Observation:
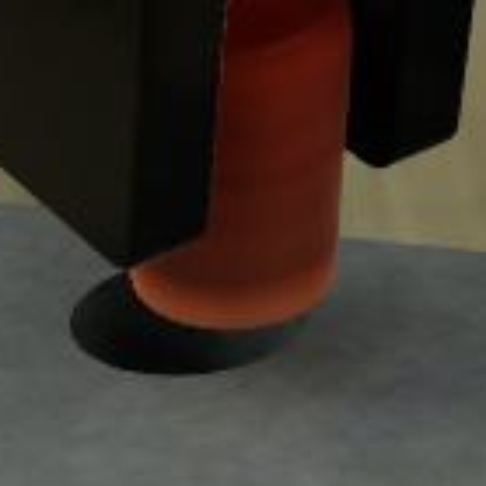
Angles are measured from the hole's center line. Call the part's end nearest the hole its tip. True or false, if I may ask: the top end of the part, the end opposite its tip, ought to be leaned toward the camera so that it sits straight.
False
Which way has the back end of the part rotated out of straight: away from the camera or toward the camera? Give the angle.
Toward the camera, 4°
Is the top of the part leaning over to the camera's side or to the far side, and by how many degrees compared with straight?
To the camera's side, 4 degrees.
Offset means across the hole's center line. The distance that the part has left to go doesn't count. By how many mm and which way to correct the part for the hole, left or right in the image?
4 mm left
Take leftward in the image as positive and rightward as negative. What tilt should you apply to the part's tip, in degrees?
-2°
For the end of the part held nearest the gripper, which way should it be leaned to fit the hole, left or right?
left
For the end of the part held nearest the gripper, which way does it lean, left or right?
right
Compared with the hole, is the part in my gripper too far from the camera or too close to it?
It's too close to the camera.
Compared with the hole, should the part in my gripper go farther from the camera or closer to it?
It should go farther from the camera.
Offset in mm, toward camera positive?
5 mm
